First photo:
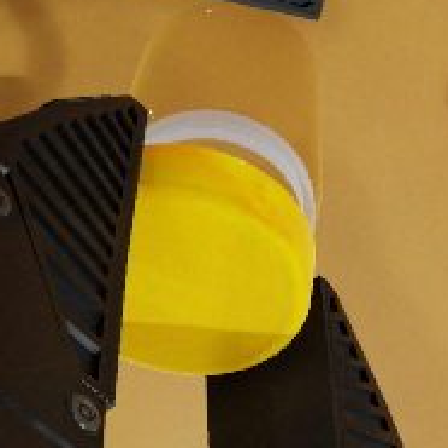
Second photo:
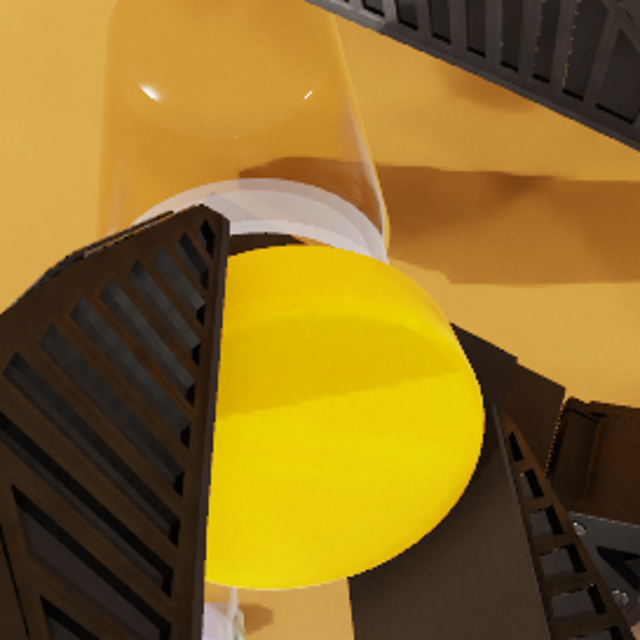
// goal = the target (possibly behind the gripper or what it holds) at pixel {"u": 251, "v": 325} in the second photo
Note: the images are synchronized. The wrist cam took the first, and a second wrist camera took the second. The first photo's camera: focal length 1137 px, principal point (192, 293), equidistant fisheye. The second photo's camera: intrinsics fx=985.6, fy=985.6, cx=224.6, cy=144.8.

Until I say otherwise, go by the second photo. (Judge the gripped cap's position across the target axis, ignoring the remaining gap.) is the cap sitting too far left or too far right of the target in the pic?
too far right
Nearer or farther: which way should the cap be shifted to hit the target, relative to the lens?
Nearer
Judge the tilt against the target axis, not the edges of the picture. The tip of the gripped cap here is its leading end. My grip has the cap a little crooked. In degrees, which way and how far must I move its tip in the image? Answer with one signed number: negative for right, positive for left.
-4°
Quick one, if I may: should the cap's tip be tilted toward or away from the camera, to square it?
Toward
